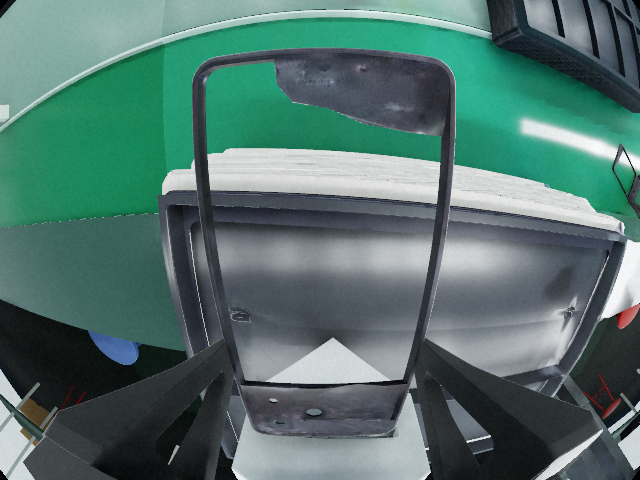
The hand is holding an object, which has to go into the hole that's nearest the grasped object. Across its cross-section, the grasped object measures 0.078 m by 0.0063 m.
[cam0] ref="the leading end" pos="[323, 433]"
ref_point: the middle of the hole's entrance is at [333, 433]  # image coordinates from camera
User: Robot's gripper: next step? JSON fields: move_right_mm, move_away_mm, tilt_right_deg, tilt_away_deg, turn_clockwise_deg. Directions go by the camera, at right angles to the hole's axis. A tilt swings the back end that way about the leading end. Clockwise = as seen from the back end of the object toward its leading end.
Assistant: {"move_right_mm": 5.4, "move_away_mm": 7.5, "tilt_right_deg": 3, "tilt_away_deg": 1, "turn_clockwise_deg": 2}
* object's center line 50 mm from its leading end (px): [324, 379]
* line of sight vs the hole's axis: 30°
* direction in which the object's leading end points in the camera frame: [0.01, 0.94, 0.35]
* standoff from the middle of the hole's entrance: 11.2 mm
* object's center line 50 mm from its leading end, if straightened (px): [330, 377]
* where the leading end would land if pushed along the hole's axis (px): [322, 442]
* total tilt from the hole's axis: 3°
